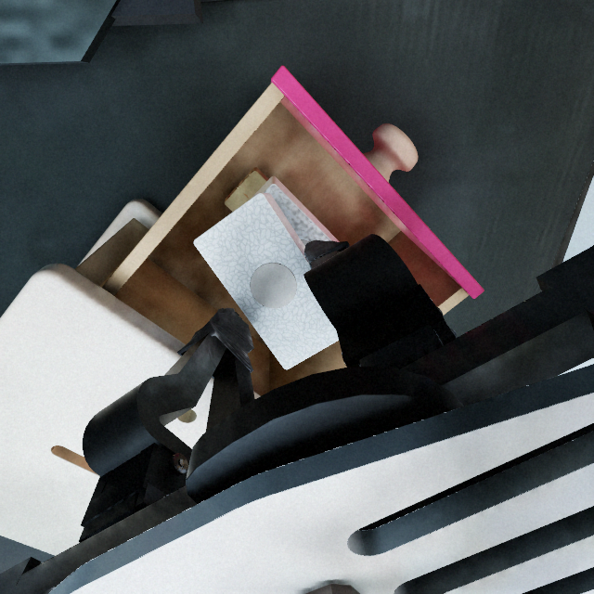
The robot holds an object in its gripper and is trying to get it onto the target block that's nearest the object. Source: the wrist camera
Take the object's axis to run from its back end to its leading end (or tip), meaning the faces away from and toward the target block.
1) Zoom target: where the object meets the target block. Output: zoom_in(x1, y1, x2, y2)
zoom_in(120, 100, 440, 420)
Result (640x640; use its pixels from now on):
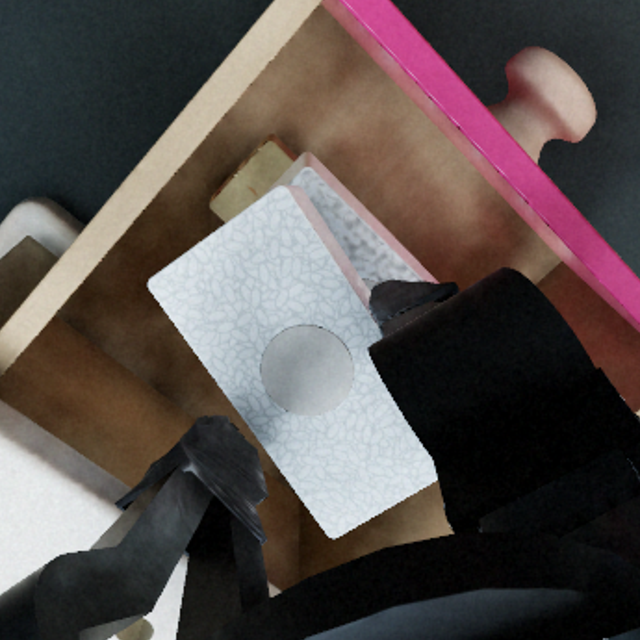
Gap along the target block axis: 9 mm
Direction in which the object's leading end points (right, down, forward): [0.08, -0.26, 0.96]
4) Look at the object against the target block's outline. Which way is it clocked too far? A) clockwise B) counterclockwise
A
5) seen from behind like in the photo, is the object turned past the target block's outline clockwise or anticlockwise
clockwise
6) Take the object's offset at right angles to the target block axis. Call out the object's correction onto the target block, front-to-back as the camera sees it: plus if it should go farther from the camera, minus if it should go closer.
-4 mm
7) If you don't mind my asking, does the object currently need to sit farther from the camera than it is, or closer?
closer
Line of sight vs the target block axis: 22.1°
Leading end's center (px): [320, 353]
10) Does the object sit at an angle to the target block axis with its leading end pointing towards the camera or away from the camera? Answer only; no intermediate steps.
Away
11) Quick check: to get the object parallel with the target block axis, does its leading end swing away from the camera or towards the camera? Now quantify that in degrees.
Towards, 13.1°
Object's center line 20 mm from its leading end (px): [308, 372]
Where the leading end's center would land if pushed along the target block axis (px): [319, 337]
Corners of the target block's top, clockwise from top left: [307, 162], [504, 360], [401, 448], [201, 274]
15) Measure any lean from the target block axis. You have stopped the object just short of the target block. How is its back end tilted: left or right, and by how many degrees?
Left, 6.8°
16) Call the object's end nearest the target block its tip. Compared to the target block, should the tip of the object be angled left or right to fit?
Left.
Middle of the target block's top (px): [359, 319]
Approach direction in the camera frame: [-0.06, -0.46, 0.89]
